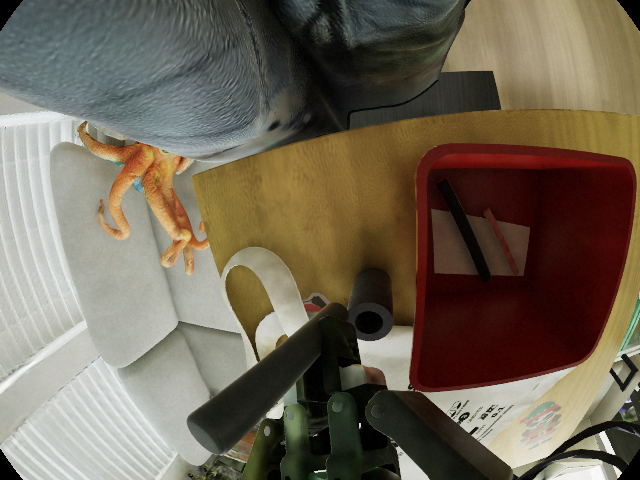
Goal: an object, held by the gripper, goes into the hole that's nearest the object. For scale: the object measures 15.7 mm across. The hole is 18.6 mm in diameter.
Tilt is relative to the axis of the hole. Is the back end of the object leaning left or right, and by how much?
Left, 13°

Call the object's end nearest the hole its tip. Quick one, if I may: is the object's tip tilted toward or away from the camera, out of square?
Away

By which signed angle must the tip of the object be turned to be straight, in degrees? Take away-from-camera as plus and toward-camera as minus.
-8°

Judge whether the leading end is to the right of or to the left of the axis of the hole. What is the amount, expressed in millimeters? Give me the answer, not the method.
20.5 mm left

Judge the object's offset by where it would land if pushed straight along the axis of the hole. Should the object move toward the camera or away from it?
away

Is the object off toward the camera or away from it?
toward

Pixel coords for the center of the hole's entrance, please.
(368, 322)

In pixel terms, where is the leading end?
(337, 313)

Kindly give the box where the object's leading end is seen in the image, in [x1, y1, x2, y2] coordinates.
[324, 301, 349, 325]

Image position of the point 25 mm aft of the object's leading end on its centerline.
(319, 332)

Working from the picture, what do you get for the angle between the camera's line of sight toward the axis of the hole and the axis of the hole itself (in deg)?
36

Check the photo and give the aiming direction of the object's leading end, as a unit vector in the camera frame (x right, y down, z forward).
[0.42, -0.13, 0.90]

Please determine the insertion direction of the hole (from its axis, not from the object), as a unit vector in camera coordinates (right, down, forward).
[0.22, -0.31, 0.93]

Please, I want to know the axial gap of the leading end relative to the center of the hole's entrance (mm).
15.0

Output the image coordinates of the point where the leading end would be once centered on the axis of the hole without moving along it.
(367, 337)

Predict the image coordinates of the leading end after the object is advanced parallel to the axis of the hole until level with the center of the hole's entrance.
(341, 300)
